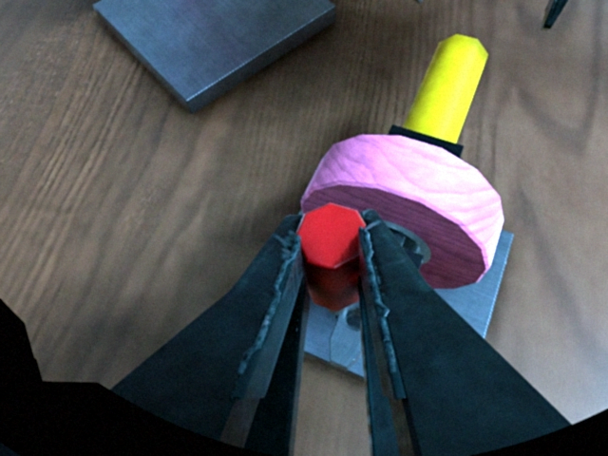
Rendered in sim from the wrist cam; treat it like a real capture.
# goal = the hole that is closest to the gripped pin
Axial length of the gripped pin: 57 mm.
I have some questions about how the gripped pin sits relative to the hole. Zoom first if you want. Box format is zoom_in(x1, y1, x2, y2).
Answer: zoom_in(280, 260, 380, 360)
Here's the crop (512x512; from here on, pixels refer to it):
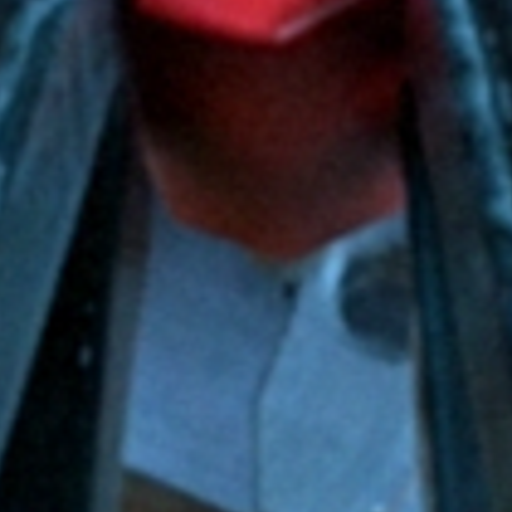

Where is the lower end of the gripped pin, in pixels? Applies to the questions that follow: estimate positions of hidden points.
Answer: (291, 264)

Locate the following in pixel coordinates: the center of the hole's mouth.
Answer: (390, 291)

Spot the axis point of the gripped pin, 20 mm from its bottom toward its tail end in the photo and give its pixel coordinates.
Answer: (284, 160)

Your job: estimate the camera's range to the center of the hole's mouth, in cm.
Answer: 15.6 cm

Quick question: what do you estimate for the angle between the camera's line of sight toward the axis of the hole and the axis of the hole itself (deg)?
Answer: 16

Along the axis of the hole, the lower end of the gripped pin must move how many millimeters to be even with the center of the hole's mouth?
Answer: 6 mm

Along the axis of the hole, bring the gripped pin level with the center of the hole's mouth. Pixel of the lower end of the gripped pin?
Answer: (291, 293)

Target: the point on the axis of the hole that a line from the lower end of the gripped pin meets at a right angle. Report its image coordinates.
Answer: (394, 262)
